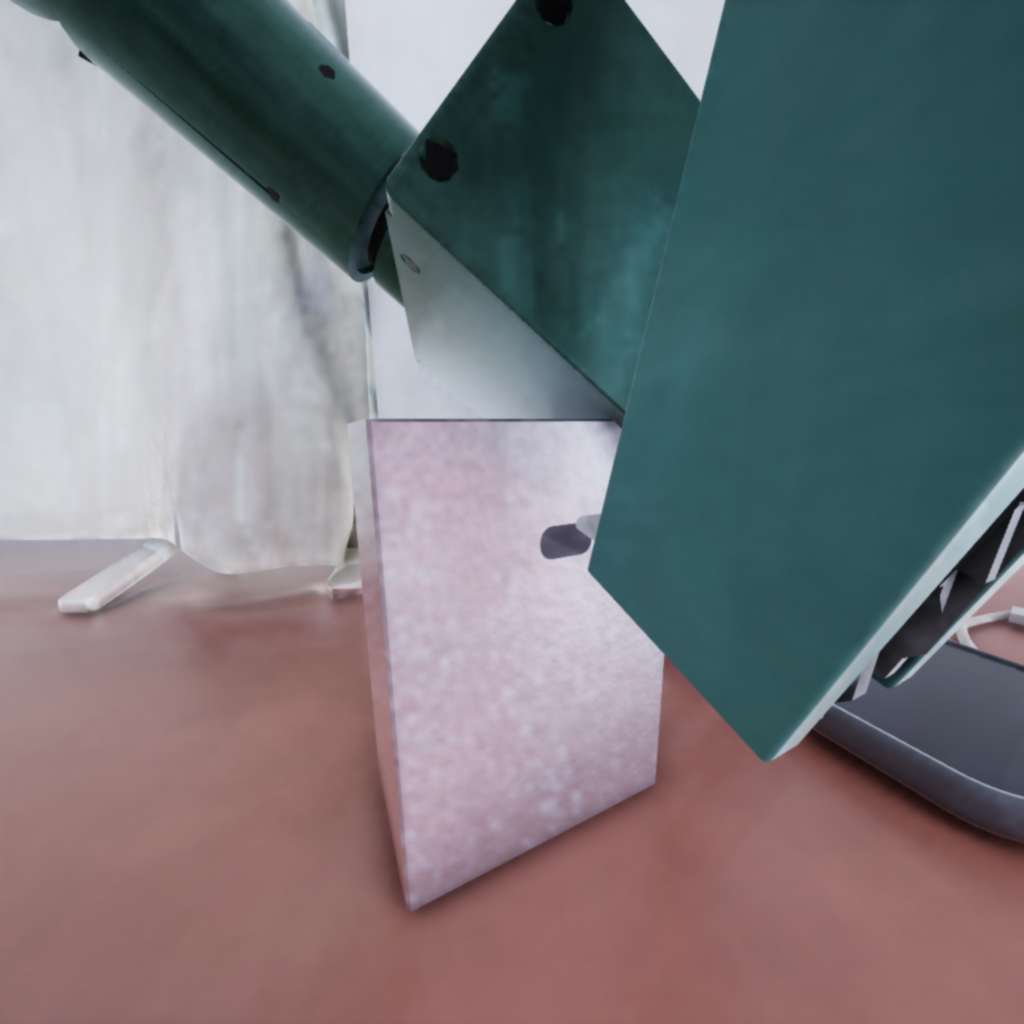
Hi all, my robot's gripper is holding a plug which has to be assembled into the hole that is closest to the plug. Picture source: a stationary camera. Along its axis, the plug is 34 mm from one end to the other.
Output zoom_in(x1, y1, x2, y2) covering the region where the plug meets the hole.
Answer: zoom_in(480, 380, 670, 570)
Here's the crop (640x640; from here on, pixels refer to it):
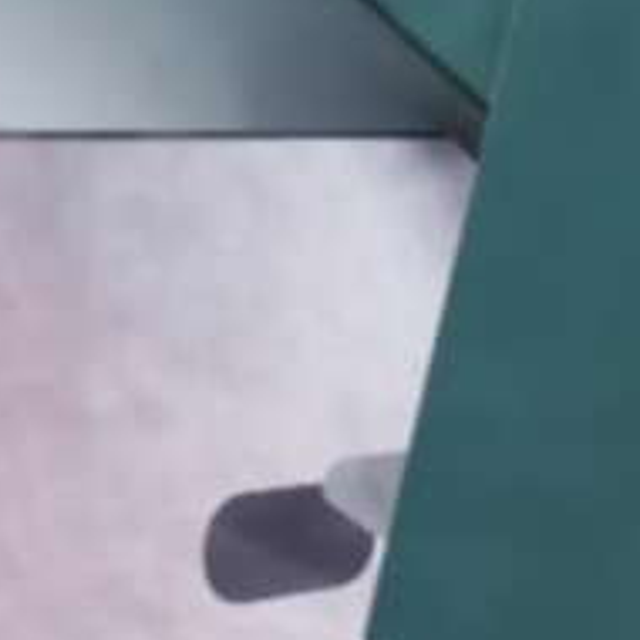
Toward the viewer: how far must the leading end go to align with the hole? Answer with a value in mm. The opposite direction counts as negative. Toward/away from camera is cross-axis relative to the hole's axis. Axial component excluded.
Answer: -4.0
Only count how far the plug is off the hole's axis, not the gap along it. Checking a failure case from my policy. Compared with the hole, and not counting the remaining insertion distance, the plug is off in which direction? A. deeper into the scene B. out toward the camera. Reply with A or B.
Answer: B
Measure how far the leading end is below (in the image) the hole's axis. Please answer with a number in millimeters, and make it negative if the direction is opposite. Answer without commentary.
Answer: -5.2
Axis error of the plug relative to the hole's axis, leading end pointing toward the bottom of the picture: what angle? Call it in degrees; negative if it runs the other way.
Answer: -11.0
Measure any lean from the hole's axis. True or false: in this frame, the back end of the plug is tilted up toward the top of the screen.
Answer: False
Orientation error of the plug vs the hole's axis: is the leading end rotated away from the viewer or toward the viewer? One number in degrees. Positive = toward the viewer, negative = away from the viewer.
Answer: 5.0
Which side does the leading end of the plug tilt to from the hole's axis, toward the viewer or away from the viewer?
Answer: toward
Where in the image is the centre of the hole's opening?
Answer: (292, 541)
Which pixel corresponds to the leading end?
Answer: (391, 472)
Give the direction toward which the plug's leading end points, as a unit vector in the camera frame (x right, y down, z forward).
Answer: [-0.43, -0.38, 0.82]
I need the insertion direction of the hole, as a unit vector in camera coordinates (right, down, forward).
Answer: [-0.44, -0.17, 0.88]
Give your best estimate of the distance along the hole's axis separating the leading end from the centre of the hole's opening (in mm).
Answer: 10.8 mm
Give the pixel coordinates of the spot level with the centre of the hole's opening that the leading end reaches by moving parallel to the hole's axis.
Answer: (269, 434)
